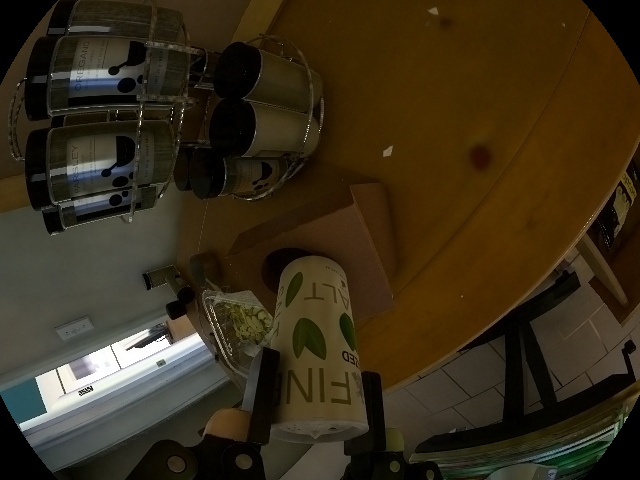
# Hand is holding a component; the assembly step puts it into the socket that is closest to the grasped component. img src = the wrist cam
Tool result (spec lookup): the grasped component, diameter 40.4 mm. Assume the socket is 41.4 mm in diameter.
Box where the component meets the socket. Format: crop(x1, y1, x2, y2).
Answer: crop(210, 210, 470, 470)
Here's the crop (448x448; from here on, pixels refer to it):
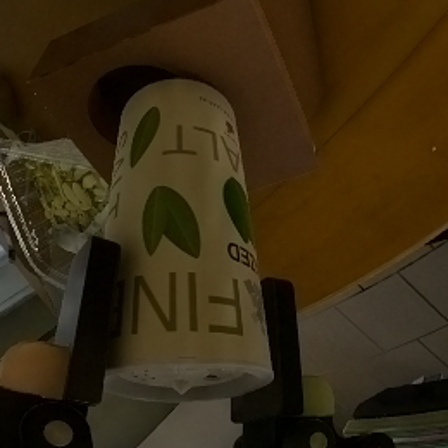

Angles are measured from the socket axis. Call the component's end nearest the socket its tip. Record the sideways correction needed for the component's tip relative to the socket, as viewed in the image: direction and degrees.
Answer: Right, 3°

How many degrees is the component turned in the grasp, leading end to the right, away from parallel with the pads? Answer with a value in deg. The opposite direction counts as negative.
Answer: -2

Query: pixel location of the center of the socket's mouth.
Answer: (143, 113)

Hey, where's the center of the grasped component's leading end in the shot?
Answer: (177, 121)

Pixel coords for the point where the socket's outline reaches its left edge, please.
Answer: (87, 105)

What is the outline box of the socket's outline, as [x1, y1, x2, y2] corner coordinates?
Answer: [87, 65, 199, 153]

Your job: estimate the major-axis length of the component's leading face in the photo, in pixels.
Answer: 111

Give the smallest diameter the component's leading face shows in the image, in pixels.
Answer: 84

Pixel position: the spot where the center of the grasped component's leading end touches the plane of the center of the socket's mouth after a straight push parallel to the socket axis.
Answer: (178, 116)

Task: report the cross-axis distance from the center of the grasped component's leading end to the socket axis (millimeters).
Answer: 13
